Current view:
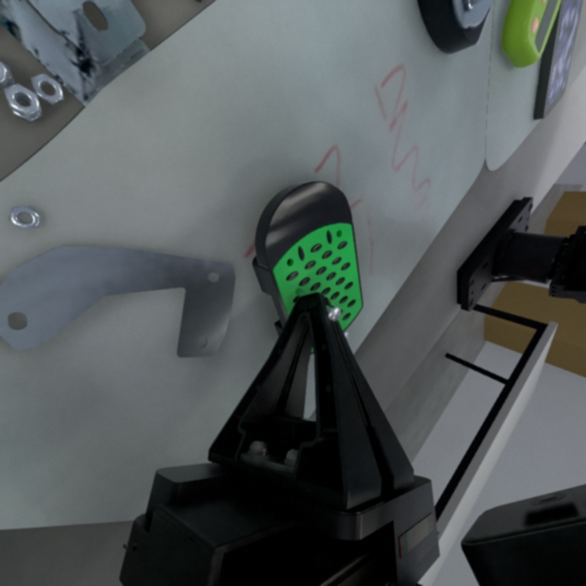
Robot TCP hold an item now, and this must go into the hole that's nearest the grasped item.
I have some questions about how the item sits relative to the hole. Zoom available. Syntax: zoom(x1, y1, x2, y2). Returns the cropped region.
zoom(260, 240, 370, 350)
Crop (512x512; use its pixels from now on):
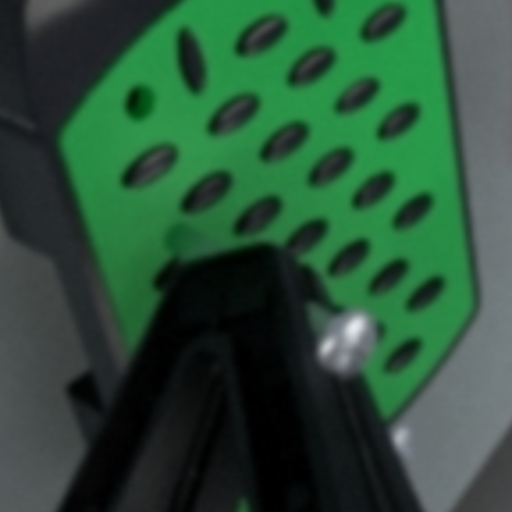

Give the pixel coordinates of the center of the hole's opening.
(140, 103)

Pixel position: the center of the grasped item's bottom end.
(177, 236)

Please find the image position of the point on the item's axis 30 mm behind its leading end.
(349, 347)

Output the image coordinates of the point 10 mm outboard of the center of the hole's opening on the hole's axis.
(195, 121)

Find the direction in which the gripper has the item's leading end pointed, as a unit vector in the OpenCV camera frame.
[-0.55, -0.37, 0.74]

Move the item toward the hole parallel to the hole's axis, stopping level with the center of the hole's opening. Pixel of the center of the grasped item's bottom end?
(154, 225)

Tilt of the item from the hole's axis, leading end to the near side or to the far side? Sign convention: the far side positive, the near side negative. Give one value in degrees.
1

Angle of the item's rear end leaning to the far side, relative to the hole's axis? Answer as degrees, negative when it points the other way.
-1

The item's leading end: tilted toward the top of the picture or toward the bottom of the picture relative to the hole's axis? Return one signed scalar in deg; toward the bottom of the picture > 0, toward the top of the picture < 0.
-5

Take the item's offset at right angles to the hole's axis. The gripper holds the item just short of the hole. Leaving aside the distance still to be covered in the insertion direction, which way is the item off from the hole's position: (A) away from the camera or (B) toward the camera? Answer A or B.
A

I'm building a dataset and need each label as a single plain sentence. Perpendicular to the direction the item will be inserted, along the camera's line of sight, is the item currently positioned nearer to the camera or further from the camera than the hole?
It is positioned further from the camera.

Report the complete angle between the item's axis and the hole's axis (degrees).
5°
